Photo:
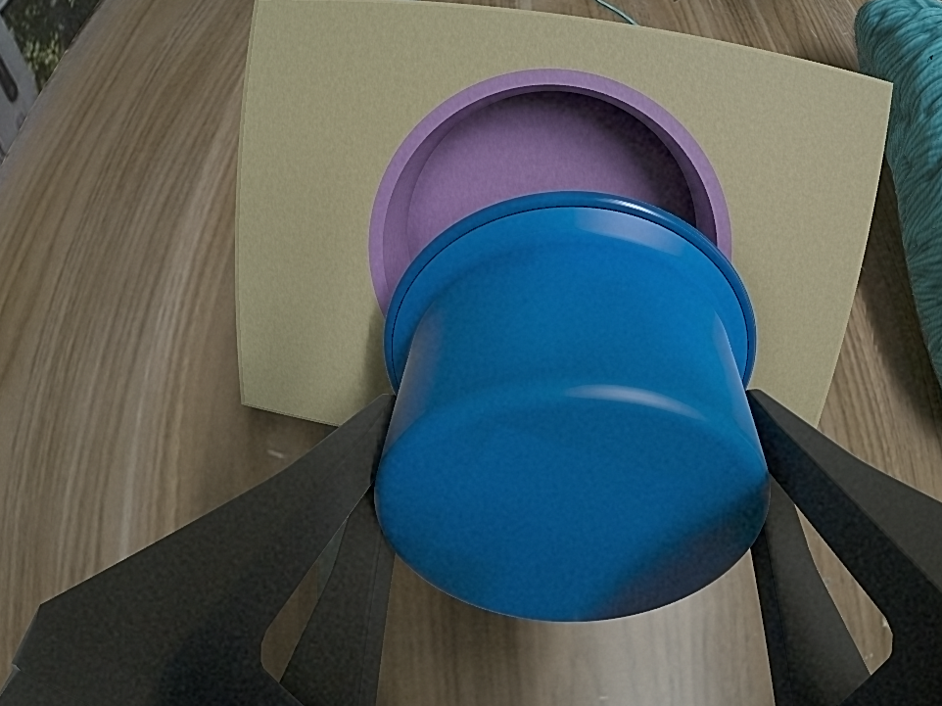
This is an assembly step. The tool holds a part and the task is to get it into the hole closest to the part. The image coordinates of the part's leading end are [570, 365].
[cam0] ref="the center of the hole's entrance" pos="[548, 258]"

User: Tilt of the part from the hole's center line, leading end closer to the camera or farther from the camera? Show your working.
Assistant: If it were straight, the part would be seen about 23° from end-on
It's seen about 38° from end-on
Its tail end leans 38 - 23 = 15° farther from the camera, so its leading end points closer to the camera
Final answer: Closer
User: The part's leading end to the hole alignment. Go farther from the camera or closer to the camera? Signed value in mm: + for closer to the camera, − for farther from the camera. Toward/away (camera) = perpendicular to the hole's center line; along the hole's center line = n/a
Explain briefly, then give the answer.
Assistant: Leading end at [570, 365], hole at [548, 258]
Gap along the axis ≈ 19.9 mm
Pushed straight in, it lands at [569, 334]
Its miss has a component of 74.8 px farther from the camera
Scale that way ≈ 3.89 px/mm
Offset = 74.8 / 3.89 = 19.2 mm
Final answer: 19.2
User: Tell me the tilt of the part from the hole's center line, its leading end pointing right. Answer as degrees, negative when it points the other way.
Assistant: -1
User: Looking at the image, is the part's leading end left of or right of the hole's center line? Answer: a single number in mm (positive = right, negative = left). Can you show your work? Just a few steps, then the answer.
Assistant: Leading end at [570, 365], hole at [548, 258]
Gap along the axis ≈ 19.9 mm
Pushed straight in, it lands at [569, 334]
Its miss has a component of 24.2 px right
Scale that way ≈ 4.06 px/mm
Offset = 24.2 / 4.06 = 6.0 mm
Final answer: 6.0
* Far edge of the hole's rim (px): [543, 412]
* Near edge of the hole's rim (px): [555, 84]
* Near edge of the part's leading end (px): [580, 188]
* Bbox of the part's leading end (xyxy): [385, 189, 754, 485]
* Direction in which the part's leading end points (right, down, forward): [0.00, -0.46, 0.89]
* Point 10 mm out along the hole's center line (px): [547, 268]
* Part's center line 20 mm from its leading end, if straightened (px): [570, 406]
